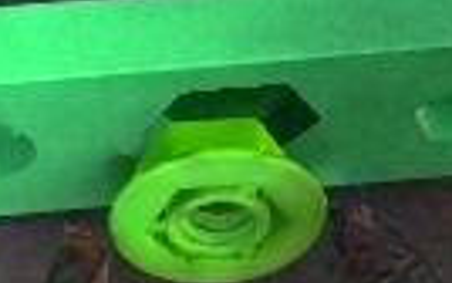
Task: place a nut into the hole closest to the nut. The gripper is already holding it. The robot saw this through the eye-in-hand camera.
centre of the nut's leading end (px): (212, 170)
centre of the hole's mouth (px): (231, 127)
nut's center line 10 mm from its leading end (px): (217, 216)
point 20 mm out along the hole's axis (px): (244, 237)
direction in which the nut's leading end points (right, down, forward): [-0.07, -0.78, 0.62]
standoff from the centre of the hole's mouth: 8 mm
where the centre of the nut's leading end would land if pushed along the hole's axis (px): (208, 129)
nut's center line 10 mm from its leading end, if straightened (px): (218, 225)
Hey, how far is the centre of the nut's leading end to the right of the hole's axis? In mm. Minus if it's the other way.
-4
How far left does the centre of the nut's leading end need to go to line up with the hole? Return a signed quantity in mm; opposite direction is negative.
-4
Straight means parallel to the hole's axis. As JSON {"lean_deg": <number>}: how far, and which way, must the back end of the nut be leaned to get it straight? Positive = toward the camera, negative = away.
{"lean_deg": -20}
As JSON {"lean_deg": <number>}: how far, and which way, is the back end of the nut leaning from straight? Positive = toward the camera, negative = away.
{"lean_deg": 20}
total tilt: 20 deg
